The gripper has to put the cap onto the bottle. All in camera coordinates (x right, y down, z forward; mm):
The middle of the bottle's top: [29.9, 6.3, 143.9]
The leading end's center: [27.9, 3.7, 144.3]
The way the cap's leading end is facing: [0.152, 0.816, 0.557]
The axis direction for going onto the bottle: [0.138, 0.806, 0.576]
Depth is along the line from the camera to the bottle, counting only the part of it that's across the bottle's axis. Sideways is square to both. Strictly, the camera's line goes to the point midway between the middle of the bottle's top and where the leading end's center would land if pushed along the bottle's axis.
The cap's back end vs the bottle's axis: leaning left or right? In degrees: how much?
Left, 1°
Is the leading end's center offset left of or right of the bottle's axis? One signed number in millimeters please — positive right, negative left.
-2.0
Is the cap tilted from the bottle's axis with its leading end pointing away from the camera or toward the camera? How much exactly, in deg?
Toward, 1°
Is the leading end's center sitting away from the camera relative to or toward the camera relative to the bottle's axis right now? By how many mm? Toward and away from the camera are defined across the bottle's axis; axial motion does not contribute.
Away, 1.6 mm
